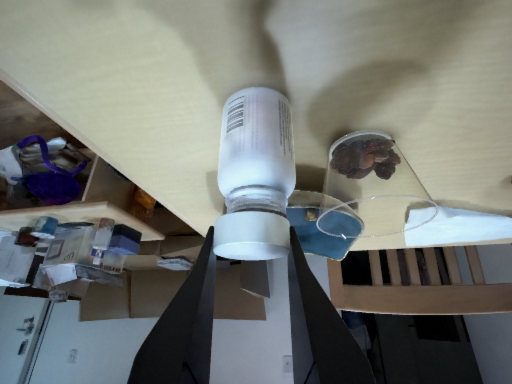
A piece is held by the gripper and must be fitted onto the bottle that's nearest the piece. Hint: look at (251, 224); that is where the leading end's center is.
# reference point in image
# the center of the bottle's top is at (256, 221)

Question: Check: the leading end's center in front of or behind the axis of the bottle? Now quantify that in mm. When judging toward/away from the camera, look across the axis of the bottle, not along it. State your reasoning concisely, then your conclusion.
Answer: Leading end at (251, 224), bottle at (256, 221)
Gap along the axis ≈ 2.7 mm
Pushed straight on, it lands at (252, 220)
Its miss has a component of 1.0 px toward the viewer
Scale that way ≈ 0.6 px/mm
Offset = 1.0 / 0.6 = 1.7 mm
So: 1.7 mm in front

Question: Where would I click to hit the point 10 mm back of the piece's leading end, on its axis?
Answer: (251, 240)

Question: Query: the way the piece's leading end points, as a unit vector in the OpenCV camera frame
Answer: [0.00, -0.91, 0.42]
